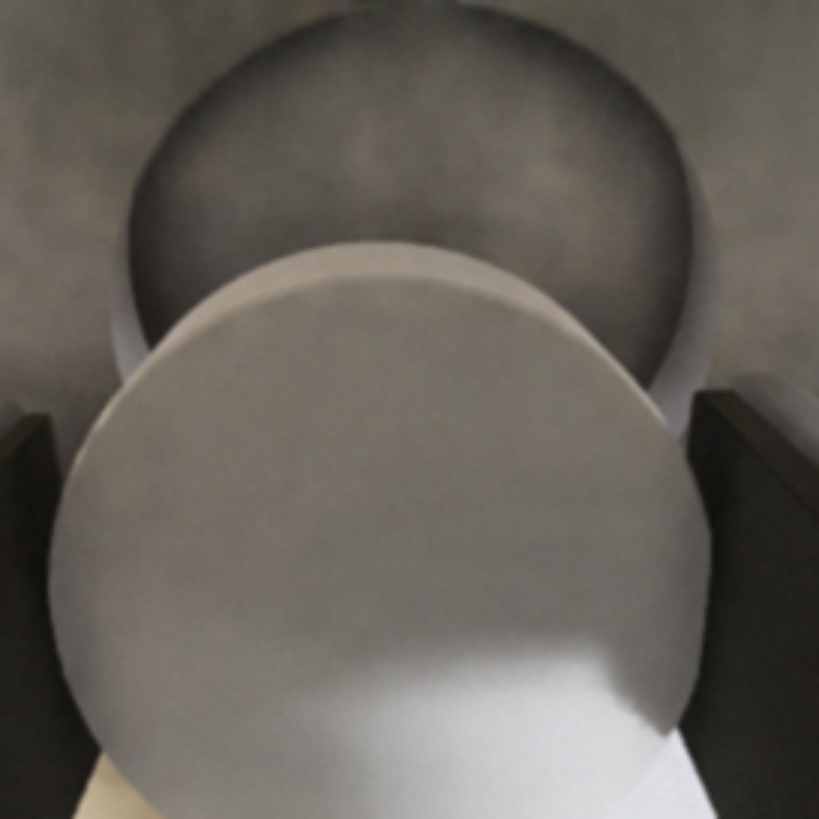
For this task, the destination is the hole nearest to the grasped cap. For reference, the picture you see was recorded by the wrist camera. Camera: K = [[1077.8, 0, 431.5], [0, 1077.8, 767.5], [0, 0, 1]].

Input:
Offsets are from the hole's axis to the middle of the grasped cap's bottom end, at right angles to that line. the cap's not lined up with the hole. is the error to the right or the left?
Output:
to the left

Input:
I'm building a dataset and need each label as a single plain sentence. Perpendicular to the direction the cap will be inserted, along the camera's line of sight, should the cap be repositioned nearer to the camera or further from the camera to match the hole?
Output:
It should be repositioned nearer to the camera.

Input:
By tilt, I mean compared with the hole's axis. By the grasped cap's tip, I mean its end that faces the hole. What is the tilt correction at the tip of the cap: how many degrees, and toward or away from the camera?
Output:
17° toward the camera

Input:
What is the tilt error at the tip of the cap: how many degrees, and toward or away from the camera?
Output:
17° away from the camera

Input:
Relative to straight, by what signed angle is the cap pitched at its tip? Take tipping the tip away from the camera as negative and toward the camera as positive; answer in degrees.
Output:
-17°
